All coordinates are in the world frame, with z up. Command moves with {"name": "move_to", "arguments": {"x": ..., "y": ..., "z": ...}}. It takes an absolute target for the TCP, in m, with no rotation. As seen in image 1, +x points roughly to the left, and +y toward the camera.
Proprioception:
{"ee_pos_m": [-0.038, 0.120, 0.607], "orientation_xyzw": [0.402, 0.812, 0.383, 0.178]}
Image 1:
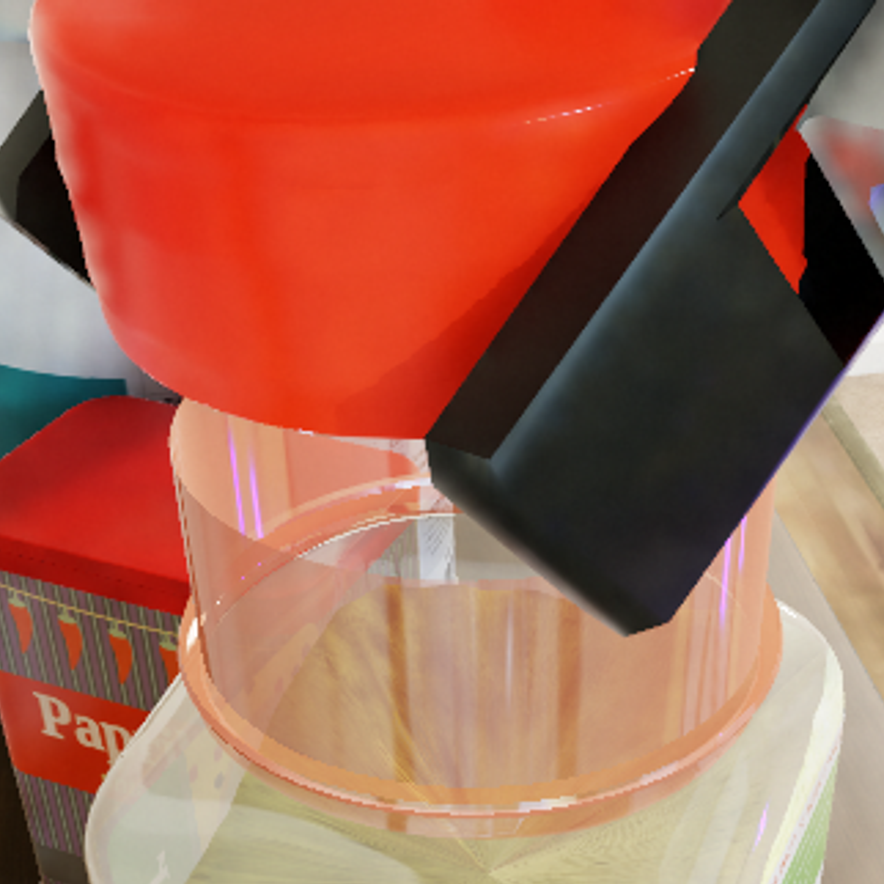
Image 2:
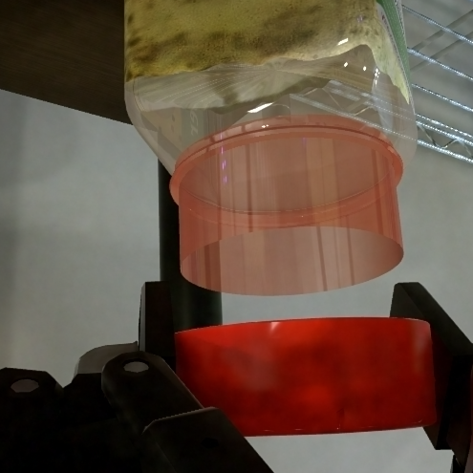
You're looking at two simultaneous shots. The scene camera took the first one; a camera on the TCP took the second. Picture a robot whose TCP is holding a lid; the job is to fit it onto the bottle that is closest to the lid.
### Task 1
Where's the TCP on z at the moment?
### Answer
0.607
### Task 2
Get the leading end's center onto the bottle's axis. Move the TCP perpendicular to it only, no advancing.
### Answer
{"name": "move_to", "arguments": {"x": -0.038, "y": 0.120, "z": 0.607}}
